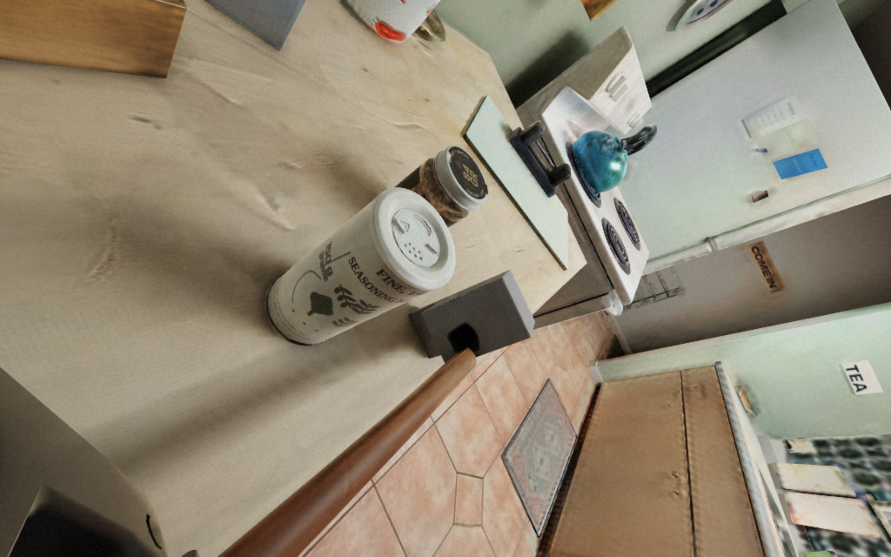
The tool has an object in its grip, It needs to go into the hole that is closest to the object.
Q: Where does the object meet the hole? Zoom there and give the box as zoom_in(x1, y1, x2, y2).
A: zoom_in(410, 310, 510, 410)
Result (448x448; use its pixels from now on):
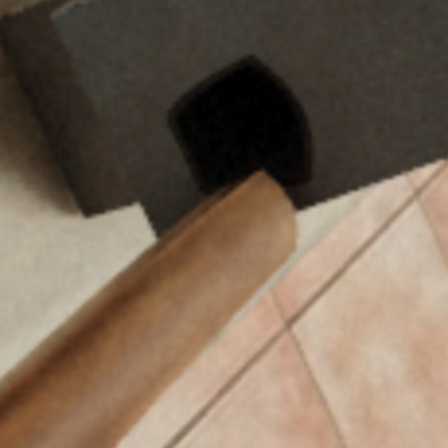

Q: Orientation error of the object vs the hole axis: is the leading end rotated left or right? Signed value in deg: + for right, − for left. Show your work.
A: Leading end at (256, 214)
50 mm back along its center line: (69, 388)
If it were straight, that would be at (141, 380)
The difference has a component of 76.5 px left
At about 8.19 px/mm, that's 76.5 / 8.19 = 9.3 mm
Its rear end leans asin(9.3 / 50) = 11° that way, so its leading end points right
So: 11

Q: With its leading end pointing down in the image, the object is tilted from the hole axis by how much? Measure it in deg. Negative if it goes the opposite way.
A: -4

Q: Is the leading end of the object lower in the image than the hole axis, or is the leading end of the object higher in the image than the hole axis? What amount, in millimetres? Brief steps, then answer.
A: Leading end at (256, 214), hole at (242, 132)
Gap along the axis ≈ 2.9 mm
Pushed straight in, it lands at (261, 206)
Its miss has a component of 71.6 px down in the image
Scale that way ≈ 6.45 px/mm
Offset = 71.6 / 6.45 = 11.1 mm
So: lower, 11.1 mm

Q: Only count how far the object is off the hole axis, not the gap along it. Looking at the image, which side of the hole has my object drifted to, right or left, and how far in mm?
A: Right, 3.1 mm

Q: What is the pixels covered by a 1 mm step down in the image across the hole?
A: 6.5

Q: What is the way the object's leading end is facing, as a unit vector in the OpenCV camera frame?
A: [0.49, -0.21, 0.84]
